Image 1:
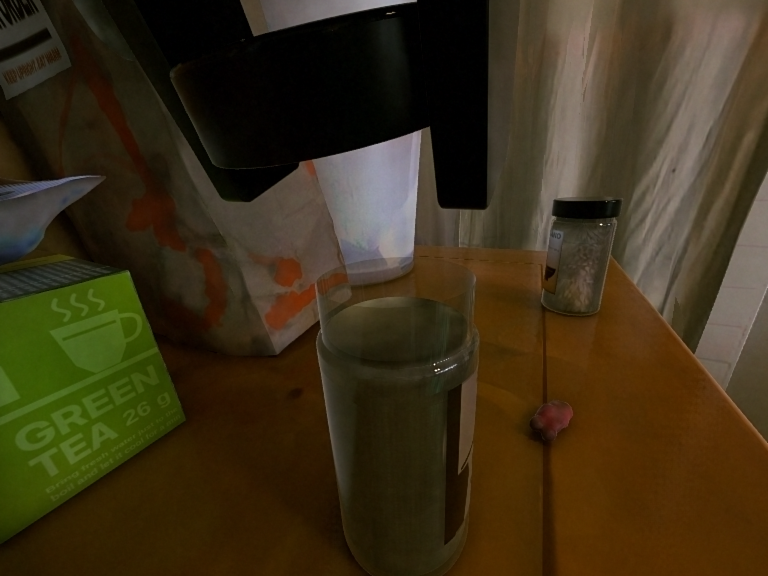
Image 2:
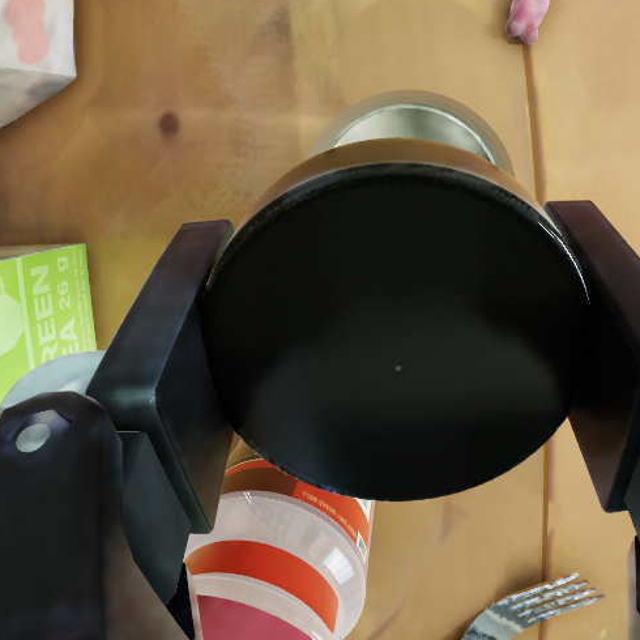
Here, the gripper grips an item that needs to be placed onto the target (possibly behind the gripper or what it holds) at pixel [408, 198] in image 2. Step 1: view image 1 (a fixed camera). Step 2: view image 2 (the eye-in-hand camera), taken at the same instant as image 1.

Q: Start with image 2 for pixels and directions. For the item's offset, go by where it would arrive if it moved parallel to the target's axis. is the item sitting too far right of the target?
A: no
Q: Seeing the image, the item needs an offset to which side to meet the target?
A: The right
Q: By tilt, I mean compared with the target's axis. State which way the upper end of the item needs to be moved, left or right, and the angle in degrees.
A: Left, 2 degrees
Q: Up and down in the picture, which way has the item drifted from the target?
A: Down
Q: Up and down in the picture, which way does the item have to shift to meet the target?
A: Up
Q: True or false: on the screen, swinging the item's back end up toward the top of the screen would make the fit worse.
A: False
